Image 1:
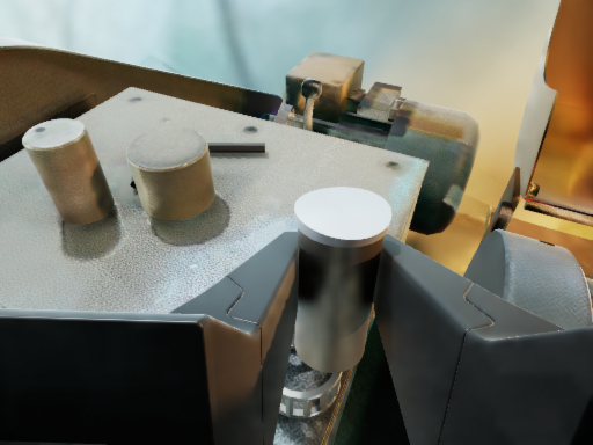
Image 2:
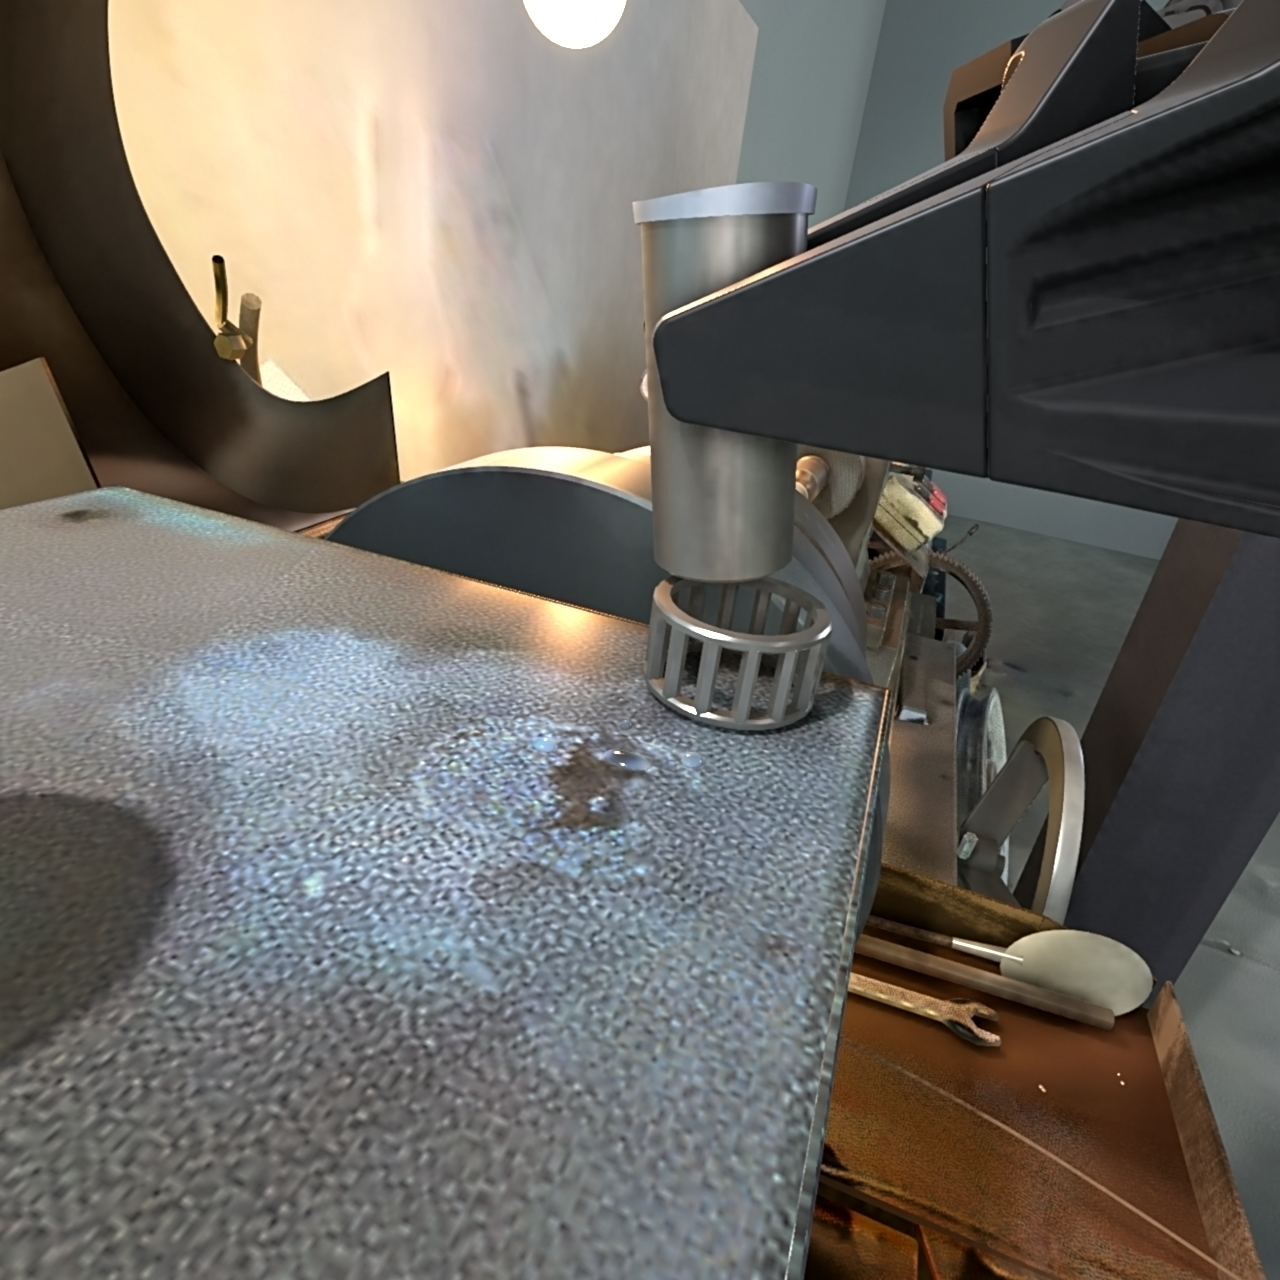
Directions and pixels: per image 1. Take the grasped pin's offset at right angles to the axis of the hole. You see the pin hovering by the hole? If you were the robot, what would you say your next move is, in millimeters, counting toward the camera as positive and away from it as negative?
+3 mm

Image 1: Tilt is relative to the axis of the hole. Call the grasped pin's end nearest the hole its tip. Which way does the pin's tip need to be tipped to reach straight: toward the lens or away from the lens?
Away from the lens, by 9.2°.

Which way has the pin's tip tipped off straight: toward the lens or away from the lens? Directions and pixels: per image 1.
Toward the lens, by 9.2°.

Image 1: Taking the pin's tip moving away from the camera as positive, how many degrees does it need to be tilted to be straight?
9.2°

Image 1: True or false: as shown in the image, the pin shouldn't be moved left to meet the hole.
False

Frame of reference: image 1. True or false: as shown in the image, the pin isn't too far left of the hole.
True

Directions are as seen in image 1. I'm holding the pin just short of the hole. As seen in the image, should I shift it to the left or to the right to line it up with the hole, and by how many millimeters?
To the left, 8 mm
